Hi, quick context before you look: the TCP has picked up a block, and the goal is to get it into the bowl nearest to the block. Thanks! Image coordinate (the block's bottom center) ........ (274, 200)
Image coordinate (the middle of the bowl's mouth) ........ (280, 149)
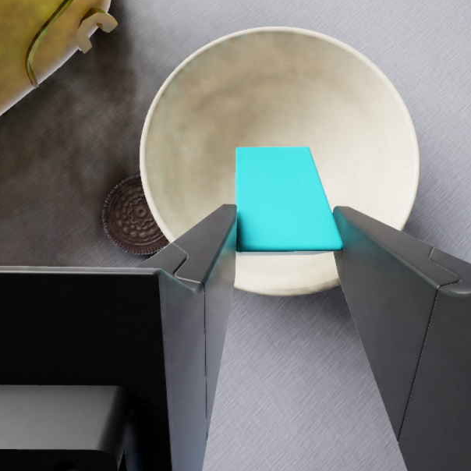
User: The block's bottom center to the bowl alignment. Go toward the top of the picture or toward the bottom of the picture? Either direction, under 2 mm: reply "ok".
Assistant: up

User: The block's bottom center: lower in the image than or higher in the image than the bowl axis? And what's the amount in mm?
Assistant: lower, 24 mm

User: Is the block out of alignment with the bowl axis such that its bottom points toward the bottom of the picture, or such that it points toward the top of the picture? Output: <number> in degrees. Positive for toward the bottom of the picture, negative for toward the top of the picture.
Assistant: 0

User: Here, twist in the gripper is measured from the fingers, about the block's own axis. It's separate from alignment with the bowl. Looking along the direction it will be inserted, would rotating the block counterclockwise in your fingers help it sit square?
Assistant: No

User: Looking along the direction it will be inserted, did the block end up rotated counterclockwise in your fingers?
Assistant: Yes
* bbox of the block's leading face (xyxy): [235, 147, 314, 256]
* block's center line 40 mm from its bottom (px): (286, 172)
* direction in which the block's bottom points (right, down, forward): [-0.02, 0.23, 0.97]
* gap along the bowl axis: 13 mm
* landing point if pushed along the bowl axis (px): (271, 206)
